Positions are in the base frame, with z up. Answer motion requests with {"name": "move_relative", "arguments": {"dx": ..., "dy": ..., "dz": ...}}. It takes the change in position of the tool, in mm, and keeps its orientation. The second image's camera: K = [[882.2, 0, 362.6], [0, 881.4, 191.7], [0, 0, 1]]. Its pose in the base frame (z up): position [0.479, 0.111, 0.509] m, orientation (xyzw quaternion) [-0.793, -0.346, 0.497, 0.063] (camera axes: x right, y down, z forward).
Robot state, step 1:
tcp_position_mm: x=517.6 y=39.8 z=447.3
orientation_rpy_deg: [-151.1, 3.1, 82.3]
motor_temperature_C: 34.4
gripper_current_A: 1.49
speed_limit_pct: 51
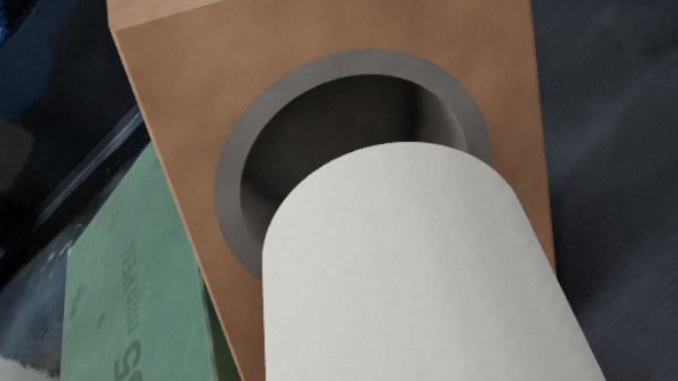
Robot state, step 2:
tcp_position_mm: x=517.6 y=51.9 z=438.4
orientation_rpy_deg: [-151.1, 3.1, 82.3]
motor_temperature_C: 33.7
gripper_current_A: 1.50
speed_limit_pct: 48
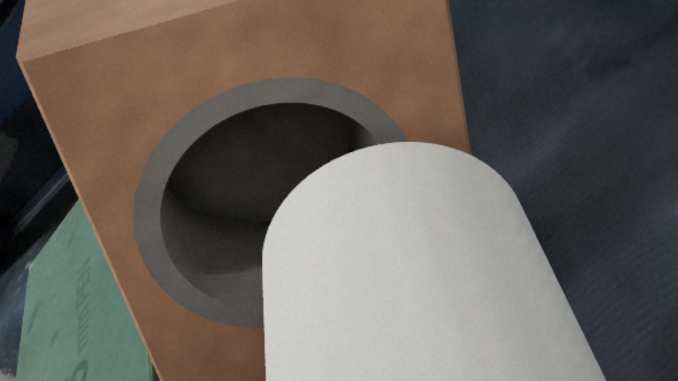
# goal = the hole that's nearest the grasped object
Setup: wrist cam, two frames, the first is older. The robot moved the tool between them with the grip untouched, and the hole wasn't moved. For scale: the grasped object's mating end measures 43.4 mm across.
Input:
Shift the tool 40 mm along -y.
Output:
{"name": "move_relative", "arguments": {"dx": 0.0, "dy": -40.0, "dz": 0.0}}

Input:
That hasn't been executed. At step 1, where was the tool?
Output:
x=517.6 y=39.8 z=447.3

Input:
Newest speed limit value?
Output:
48%
